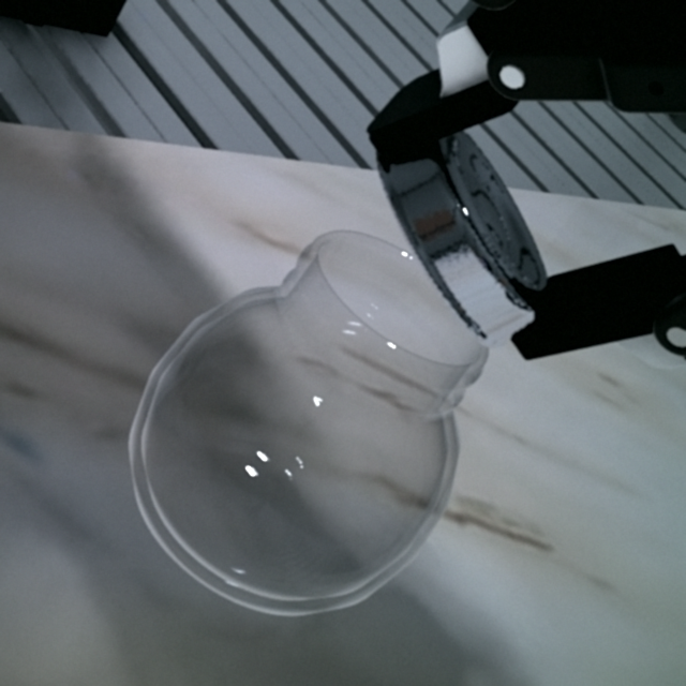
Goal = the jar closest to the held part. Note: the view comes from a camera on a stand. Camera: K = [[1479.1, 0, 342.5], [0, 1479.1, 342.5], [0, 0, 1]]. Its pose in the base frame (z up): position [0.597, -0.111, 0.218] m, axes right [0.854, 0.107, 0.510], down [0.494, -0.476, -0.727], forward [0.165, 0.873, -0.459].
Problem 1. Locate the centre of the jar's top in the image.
(403, 297)

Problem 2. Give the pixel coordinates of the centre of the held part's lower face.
(440, 243)

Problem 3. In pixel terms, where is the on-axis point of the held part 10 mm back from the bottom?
(479, 221)

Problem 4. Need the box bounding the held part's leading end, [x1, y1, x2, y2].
[374, 138, 502, 350]

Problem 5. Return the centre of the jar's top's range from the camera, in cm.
33.2 cm

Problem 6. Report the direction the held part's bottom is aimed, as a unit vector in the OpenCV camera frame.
[-0.83, 0.46, 0.32]

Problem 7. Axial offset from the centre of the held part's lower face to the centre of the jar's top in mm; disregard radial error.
16 mm

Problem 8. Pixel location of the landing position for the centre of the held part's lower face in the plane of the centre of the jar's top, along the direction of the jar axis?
(402, 296)

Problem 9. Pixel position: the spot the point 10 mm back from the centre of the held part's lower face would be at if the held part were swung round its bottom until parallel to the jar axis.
(465, 208)

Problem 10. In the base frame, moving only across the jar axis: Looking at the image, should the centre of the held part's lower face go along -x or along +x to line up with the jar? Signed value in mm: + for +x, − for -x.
0

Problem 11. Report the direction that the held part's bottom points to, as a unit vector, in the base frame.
[-0.43, -0.03, -0.90]

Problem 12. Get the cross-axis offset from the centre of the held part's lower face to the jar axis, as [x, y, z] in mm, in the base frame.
[0.2, 0.0, 0.0]
